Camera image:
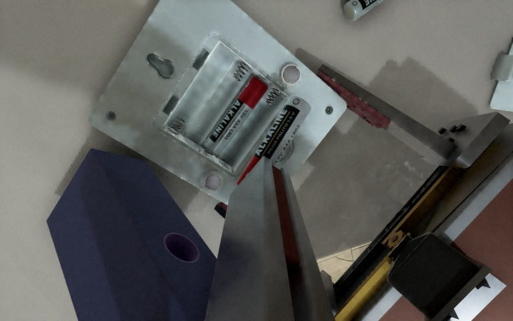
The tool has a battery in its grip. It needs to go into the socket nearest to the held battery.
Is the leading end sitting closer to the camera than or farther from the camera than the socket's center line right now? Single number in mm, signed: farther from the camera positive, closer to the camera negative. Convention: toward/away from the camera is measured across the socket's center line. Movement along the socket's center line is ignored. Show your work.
Leading end at (244, 192), socket at (182, 247)
Gap along the axis ≈ 32.9 mm
Pushed straight in, it lands at (199, 253)
Its miss has a component of 5.5 px farther from the camera
Scale that way ≈ 1.36 px/mm
Offset = 5.5 / 1.36 = 4.0 mm
=> 4.0

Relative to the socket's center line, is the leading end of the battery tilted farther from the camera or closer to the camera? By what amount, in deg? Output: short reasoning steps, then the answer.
If it were straight, the battery would be seen about 74° from end-on
It's seen about 87° from end-on
Its rear end leans 87 - 74 = 13° farther from the camera, so its leading end points closer to the camera
=> closer, 13°

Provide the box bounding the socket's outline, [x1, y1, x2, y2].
[165, 233, 198, 261]

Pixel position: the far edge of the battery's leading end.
(244, 192)

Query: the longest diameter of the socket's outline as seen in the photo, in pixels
37 px

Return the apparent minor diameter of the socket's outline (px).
21 px

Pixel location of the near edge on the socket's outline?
(174, 256)

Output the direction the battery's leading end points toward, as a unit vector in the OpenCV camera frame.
[-0.53, 0.84, -0.08]
